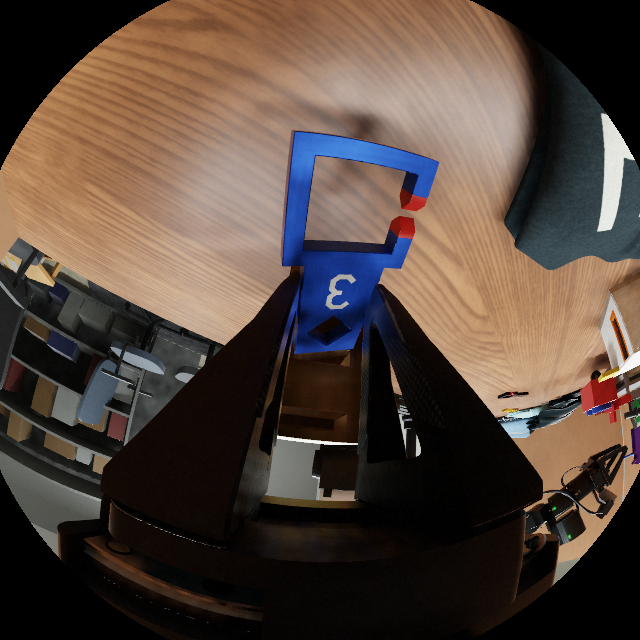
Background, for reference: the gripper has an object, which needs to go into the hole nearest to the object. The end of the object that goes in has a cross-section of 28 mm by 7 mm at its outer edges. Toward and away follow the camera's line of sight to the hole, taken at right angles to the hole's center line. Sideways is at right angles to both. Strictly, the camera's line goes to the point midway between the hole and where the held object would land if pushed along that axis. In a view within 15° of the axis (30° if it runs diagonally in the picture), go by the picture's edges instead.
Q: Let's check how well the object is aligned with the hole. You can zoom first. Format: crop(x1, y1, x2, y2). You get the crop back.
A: crop(200, 160, 500, 460)
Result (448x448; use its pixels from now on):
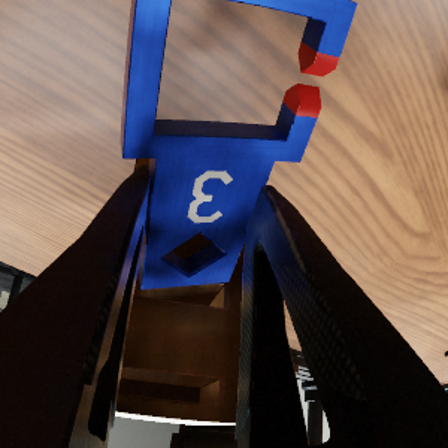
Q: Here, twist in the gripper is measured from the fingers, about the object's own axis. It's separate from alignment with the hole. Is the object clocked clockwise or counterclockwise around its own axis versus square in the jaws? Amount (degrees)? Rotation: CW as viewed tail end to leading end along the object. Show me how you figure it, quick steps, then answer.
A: Across its leading end, its midline runs from [139, 280] to [226, 273]
Square in the fingers, that would run from [139, 271] to [227, 282]
So it's rolled about 15° counterclockwise
=> 15 degrees counterclockwise
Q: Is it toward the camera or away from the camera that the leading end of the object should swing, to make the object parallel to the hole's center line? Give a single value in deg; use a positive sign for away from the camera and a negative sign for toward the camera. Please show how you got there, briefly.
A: If it were straight, the object would be seen about 25° from end-on
It's seen about 39° from end-on
Its tail end leans 39 - 25 = 14° away from the camera, so its leading end points toward the camera
=> 14
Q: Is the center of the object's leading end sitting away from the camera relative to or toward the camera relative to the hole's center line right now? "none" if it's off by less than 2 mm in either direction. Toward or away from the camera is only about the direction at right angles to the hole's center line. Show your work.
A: Leading end at [184, 277], hole at [179, 289]
Gap along the axis ≈ 2.5 mm
Pushed straight in, it lands at [182, 280]
Its miss has a component of 9.7 px away from the camera
Scale that way ≈ 2.89 px/mm
Offset = 9.7 / 2.89 = 3.4 mm
=> away
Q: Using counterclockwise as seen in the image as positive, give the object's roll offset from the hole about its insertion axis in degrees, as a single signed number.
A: 15
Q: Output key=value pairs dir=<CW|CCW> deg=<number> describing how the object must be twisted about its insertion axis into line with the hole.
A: dir=CW deg=15
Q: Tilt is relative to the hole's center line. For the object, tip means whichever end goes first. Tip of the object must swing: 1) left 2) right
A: 1
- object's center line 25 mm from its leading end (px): [198, 218]
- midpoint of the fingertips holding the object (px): [204, 192]
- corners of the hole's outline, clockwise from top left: [134, 270], [224, 284], [223, 308], [131, 294]
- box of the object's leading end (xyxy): [137, 265, 229, 290]
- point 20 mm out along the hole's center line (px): [191, 262]
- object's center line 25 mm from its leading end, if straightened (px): [201, 238]
